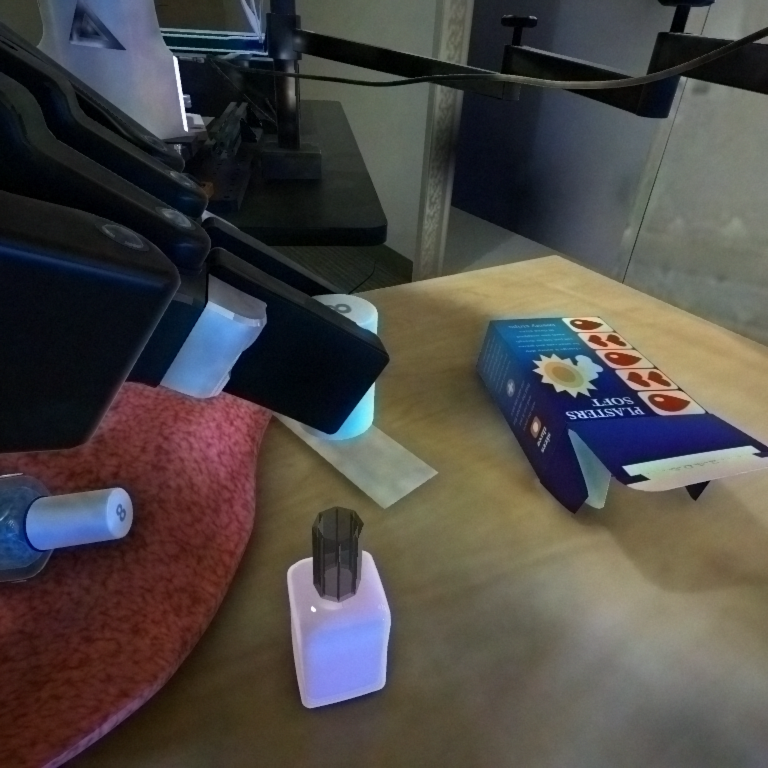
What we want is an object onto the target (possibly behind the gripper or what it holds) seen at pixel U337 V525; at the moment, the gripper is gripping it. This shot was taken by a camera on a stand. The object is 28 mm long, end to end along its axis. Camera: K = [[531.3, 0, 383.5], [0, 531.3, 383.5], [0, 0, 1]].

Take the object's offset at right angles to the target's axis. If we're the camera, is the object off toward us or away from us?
away from us

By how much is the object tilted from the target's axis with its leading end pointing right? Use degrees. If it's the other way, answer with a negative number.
-1
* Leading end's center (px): (335, 416)
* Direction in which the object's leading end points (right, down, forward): [-0.06, 0.84, 0.54]
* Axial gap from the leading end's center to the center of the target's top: 33 mm
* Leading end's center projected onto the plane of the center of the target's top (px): (335, 515)
